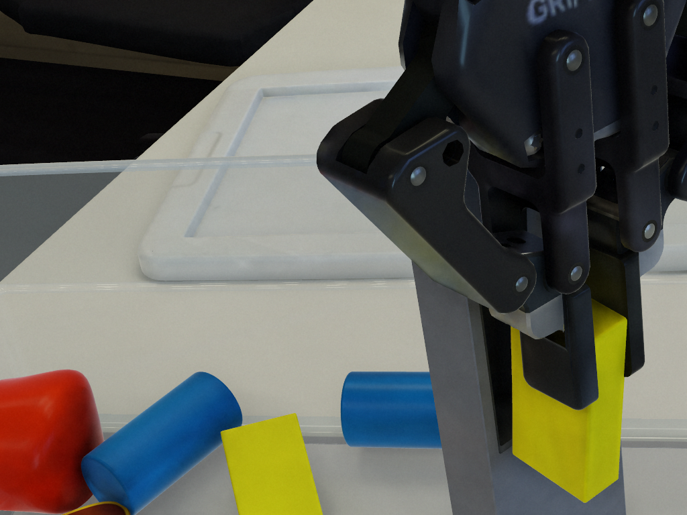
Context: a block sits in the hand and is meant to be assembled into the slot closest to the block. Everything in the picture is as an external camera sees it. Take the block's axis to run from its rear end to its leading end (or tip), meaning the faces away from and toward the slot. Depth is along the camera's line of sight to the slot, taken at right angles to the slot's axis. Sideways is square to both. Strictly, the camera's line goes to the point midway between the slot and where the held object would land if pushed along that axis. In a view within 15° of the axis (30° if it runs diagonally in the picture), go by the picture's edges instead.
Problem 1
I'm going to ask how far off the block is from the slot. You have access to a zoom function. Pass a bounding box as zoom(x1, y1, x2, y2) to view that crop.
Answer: zoom(327, 155, 687, 515)
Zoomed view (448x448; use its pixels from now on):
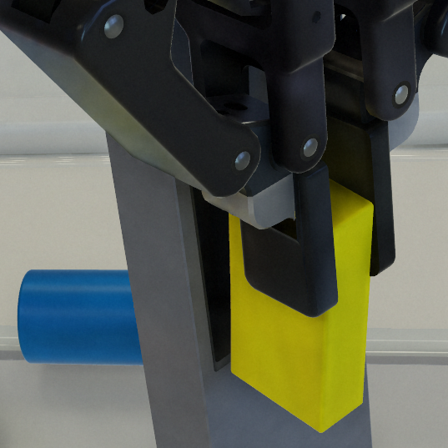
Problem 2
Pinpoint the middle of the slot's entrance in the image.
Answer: (231,239)
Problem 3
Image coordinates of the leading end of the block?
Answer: (250,263)
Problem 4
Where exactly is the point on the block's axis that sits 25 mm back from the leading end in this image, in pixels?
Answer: (333,315)
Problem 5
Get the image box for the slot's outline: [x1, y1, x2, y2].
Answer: [186, 107, 271, 363]
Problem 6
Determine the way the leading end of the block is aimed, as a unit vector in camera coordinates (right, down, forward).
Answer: [-0.64, -0.41, 0.65]
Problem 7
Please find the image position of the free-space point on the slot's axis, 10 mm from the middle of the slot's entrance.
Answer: (262,256)
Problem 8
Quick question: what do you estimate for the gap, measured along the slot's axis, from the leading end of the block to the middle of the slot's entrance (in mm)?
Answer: 8.1 mm
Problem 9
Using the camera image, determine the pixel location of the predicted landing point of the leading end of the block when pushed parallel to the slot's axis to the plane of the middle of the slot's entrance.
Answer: (225,249)
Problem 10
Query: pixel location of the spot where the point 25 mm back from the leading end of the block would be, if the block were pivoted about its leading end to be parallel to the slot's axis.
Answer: (332,308)
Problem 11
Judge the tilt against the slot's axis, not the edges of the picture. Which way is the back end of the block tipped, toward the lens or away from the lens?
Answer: Away from the lens
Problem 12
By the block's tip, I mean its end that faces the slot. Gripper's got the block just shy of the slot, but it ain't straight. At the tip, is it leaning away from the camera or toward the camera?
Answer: Toward
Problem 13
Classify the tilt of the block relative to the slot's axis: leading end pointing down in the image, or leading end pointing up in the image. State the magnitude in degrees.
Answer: up, 3.3°
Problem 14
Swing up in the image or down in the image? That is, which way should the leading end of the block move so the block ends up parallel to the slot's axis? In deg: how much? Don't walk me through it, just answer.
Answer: down, 3.3°
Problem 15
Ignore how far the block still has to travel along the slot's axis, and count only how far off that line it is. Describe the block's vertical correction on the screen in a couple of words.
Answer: Move it up
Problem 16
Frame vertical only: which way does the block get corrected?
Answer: Toward the top
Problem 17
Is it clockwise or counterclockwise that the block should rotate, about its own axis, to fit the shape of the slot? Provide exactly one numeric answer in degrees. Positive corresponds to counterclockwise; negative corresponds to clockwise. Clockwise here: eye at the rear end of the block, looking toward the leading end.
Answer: +1.7
